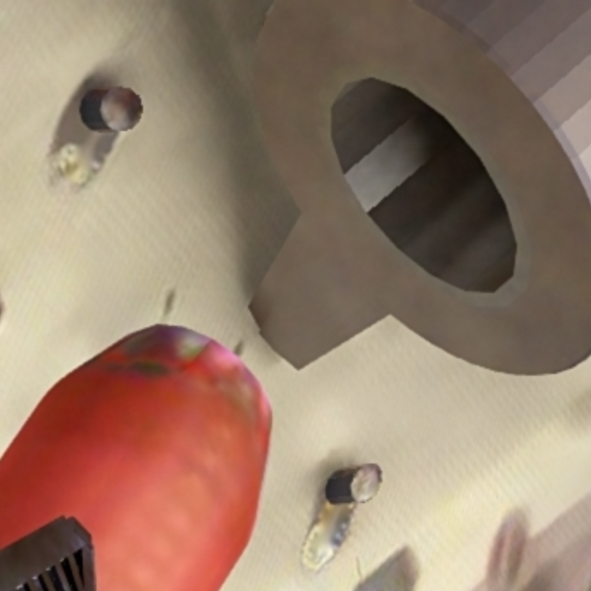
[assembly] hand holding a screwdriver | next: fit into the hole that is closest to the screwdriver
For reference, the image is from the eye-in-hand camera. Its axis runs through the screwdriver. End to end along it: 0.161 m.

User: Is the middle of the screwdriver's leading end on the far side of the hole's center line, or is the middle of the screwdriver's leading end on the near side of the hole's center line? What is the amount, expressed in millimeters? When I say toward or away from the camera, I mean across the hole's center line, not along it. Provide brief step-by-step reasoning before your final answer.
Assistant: Leading end at (211, 367), hole at (420, 189)
Gap along the axis ≈ 30.6 mm
Pushed straight in, it lands at (434, 174)
Its miss has a component of 19.7 px to the near side
Scale that way ≈ 5.48 px/mm
Offset = 19.7 / 5.48 = 3.6 mm
Answer: 3.6 mm to the near side
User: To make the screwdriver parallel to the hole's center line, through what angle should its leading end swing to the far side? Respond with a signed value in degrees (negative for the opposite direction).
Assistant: -5
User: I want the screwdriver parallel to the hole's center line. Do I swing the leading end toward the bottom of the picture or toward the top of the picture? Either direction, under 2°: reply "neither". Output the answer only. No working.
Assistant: down
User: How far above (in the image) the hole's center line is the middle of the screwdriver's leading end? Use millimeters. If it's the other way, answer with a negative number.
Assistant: 0.2
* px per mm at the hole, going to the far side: 5.4
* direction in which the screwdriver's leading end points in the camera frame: [0.53, -0.80, 0.27]
